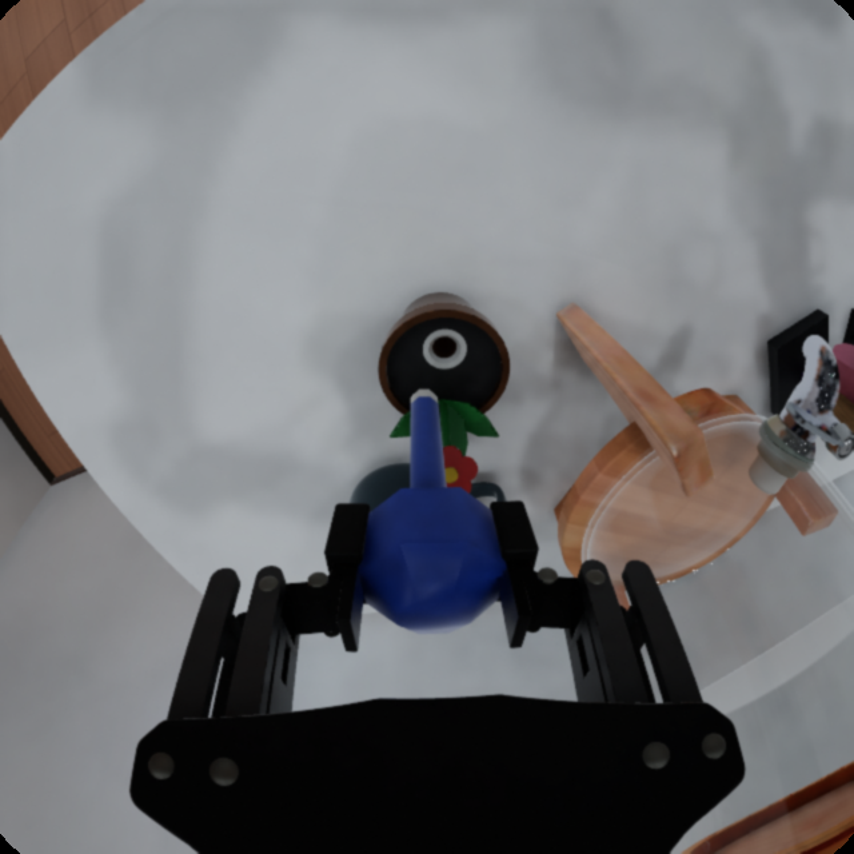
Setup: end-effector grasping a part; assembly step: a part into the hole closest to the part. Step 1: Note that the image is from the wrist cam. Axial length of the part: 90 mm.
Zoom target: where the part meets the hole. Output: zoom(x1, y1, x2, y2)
zoom(330, 300, 510, 480)
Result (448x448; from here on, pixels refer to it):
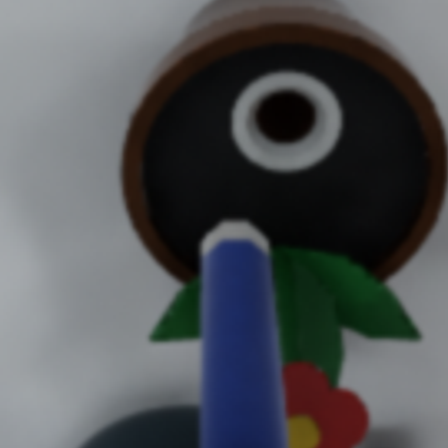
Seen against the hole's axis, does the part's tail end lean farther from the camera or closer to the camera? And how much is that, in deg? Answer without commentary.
closer, 0.9 degrees
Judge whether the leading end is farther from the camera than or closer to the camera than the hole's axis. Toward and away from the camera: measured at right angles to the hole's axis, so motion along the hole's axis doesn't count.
closer
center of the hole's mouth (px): (286, 122)
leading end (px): (234, 244)
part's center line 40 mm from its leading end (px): (242, 415)
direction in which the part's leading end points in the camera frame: [-0.03, -0.57, 0.82]
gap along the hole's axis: 54 mm
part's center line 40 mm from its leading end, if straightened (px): (237, 419)
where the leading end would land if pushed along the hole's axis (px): (232, 102)
